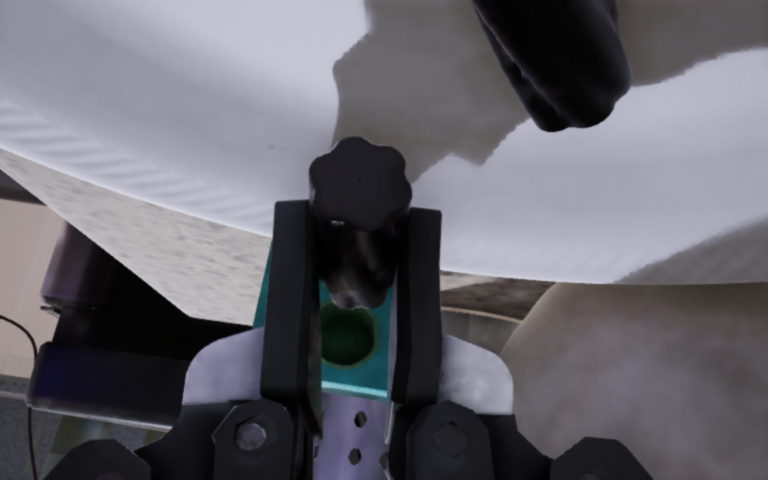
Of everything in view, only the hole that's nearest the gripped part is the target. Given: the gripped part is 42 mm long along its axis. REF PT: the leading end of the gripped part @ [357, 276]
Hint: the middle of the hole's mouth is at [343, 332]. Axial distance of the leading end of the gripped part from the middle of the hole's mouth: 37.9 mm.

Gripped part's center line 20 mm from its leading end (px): [355, 238]
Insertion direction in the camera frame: [-0.02, 0.34, 0.94]
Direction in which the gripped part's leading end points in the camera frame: [-0.03, 0.40, 0.92]
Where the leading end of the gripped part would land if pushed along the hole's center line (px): [359, 317]
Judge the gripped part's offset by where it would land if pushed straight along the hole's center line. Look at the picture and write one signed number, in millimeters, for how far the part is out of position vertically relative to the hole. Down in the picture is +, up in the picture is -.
-4.0 mm
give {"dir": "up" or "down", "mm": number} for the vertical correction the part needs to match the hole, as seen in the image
{"dir": "down", "mm": 4.0}
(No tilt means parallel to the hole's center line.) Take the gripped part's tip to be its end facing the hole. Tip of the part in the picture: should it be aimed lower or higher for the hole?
higher
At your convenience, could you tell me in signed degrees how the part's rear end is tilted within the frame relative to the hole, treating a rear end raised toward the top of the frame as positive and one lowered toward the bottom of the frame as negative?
+4°
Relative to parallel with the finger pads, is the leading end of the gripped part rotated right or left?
Right
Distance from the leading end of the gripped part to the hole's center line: 5.9 mm
